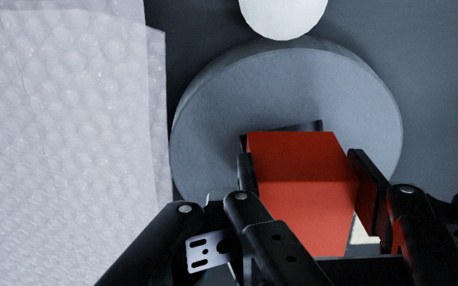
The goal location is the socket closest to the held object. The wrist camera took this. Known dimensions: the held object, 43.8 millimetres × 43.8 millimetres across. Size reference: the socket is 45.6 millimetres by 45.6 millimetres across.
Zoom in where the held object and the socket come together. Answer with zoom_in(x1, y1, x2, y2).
zoom_in(190, 86, 390, 286)
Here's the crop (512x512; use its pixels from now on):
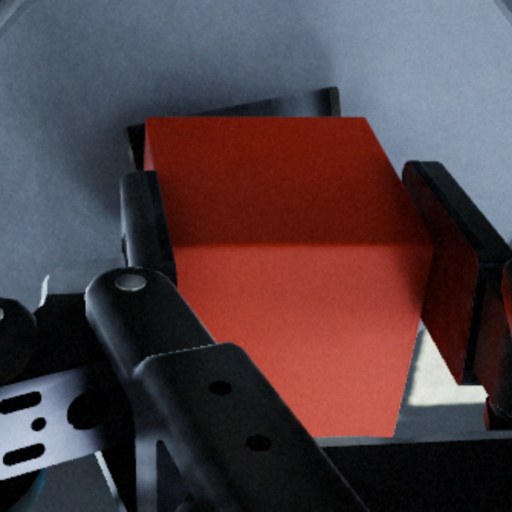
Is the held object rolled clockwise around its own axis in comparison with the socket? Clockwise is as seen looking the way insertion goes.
Yes
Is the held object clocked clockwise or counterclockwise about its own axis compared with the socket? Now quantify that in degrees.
Clockwise, 13 degrees
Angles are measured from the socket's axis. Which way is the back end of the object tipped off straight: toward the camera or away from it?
The back end is tipped toward the camera.
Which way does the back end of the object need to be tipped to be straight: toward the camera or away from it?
The back end needs to be tipped away from the camera.
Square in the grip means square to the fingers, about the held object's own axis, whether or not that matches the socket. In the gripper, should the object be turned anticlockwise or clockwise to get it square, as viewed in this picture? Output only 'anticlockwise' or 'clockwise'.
anticlockwise
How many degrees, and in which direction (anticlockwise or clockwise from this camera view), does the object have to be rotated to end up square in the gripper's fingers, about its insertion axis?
2°, anticlockwise
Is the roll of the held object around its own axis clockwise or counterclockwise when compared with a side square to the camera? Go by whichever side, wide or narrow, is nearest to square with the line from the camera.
Clockwise
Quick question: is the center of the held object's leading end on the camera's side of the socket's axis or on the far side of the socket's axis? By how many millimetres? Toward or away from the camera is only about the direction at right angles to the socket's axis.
Camera's side, 5 mm
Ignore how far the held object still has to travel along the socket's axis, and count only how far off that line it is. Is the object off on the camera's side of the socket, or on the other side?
the camera's side
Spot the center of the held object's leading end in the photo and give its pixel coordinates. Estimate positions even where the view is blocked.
(246, 207)
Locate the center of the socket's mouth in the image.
(243, 191)
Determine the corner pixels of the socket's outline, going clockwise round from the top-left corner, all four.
(122, 127), (338, 85), (352, 250), (160, 284)
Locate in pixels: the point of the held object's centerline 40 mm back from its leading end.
(283, 335)
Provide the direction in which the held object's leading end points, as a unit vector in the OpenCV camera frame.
[-0.03, -0.50, 0.86]
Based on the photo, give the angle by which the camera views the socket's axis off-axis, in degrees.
38 degrees
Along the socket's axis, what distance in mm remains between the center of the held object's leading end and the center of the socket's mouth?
12 mm
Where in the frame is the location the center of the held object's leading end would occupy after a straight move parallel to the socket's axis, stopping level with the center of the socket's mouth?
(238, 174)
